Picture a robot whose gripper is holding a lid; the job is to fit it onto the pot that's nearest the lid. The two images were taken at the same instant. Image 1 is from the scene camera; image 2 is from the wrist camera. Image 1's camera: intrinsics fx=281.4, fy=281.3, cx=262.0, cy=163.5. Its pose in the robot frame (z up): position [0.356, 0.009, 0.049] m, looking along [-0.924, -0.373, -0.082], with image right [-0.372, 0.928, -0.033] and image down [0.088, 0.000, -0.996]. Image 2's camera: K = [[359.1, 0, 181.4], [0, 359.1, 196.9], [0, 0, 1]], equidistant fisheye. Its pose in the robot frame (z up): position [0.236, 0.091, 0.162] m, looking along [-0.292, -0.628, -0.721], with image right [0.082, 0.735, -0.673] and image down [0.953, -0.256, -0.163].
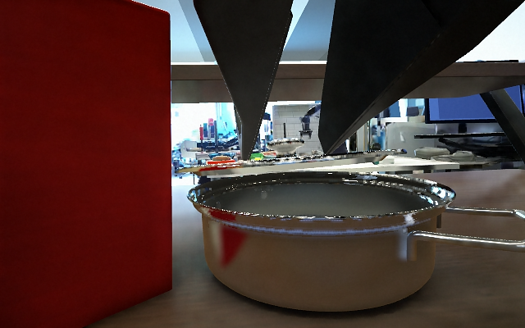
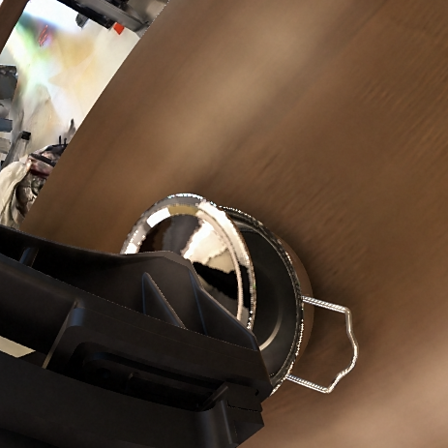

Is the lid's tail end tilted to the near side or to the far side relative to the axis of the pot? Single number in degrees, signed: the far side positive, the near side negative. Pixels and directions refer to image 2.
4

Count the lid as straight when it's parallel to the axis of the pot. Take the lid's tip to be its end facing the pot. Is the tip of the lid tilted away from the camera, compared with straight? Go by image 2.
No

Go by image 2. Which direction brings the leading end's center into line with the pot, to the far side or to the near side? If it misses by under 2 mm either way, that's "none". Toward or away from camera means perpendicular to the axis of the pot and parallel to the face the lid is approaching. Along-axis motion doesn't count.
Near side

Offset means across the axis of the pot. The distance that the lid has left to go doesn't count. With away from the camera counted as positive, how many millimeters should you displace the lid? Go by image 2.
-12.6 mm

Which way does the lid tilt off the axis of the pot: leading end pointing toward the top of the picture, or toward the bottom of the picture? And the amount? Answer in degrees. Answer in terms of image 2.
Down, 3°

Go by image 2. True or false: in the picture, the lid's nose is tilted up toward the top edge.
False
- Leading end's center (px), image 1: [287, 167]
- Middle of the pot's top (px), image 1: [310, 184]
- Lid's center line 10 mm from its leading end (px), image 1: [285, 146]
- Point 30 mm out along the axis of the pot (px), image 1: [309, 112]
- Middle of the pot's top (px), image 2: [203, 311]
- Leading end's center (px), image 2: [173, 296]
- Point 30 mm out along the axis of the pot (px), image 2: [156, 316]
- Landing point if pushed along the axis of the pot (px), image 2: [182, 295]
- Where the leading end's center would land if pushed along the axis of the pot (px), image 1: [287, 181]
